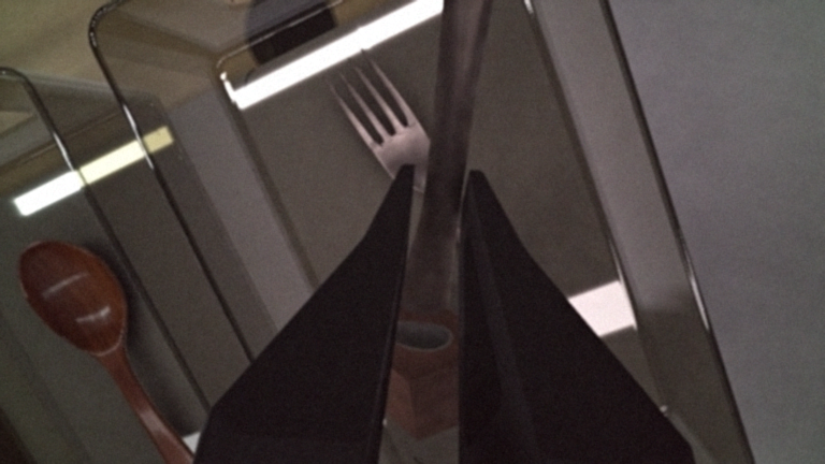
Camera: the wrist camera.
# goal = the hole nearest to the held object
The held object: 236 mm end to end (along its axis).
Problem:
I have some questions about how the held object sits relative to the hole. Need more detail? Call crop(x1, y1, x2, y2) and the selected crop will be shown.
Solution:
crop(330, 170, 560, 400)
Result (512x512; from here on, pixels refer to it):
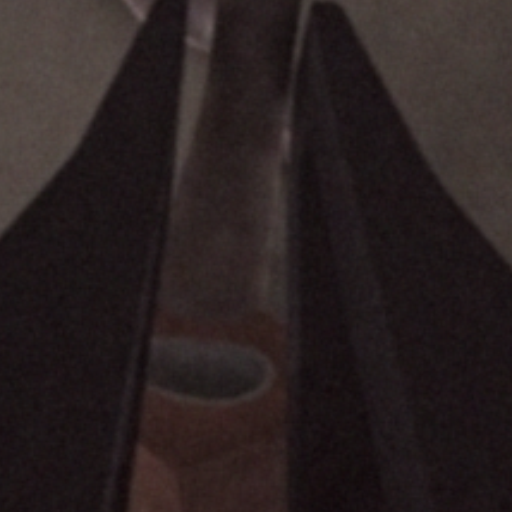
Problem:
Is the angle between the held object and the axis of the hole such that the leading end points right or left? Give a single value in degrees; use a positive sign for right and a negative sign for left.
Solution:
-7
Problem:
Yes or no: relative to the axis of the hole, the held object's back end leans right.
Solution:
yes
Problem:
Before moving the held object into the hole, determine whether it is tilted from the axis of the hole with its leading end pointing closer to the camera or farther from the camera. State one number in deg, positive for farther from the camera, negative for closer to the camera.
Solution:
5
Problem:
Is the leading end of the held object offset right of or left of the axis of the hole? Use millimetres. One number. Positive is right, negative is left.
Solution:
1.5
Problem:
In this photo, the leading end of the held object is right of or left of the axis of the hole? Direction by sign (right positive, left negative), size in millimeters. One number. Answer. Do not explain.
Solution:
1.5
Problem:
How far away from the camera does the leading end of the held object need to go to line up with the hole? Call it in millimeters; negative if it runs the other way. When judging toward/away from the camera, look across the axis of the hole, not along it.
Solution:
-6.2
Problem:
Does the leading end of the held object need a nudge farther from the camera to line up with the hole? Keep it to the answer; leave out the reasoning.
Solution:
no
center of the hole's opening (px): (198, 369)
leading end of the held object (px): (202, 317)
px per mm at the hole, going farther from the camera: 5.4
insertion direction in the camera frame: [0.07, 0.71, 0.70]
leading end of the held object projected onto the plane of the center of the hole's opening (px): (204, 336)
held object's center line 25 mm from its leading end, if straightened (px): (192, 215)
